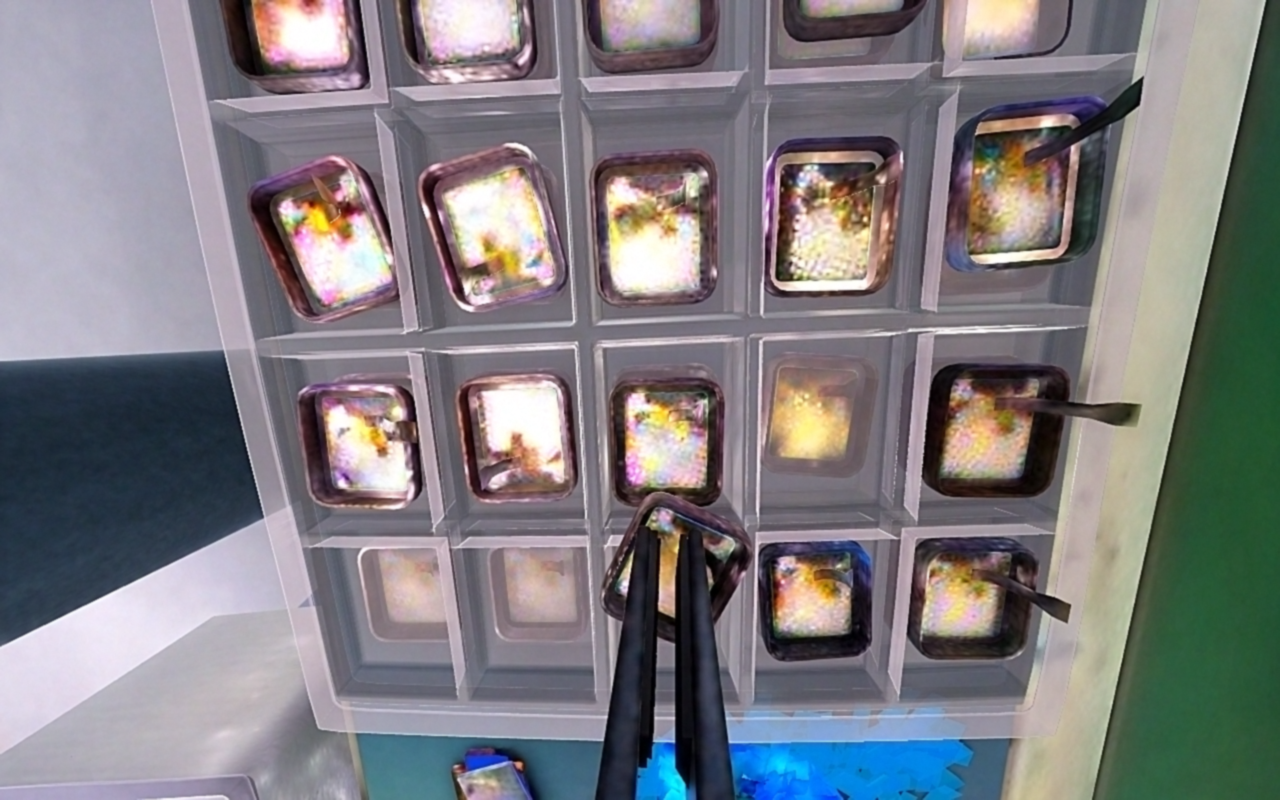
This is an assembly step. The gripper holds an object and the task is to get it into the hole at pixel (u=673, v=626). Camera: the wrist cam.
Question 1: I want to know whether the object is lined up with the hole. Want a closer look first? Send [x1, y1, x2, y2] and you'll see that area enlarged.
[420, 260, 960, 800]
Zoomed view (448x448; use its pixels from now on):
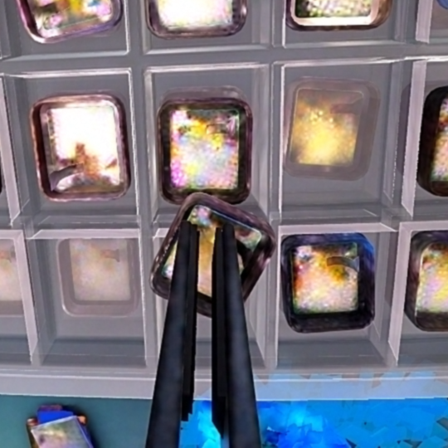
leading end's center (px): x=210, y=250
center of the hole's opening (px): x=210, y=304
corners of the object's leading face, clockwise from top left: x=190, y=185, x=278, y=224, x=228, y=310, x=146, y=274
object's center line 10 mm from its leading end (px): x=211, y=265
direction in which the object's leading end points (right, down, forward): [0.06, -0.19, 0.98]
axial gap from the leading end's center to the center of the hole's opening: 0.0024 m
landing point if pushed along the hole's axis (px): x=210, y=246

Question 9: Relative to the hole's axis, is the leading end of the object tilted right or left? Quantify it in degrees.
right, 1°

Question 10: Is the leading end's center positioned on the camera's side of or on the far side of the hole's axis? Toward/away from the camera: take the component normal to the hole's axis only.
camera's side

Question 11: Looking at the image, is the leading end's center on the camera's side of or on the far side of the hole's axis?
camera's side

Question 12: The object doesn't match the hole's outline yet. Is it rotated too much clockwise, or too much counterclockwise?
It's rotated too much clockwise.
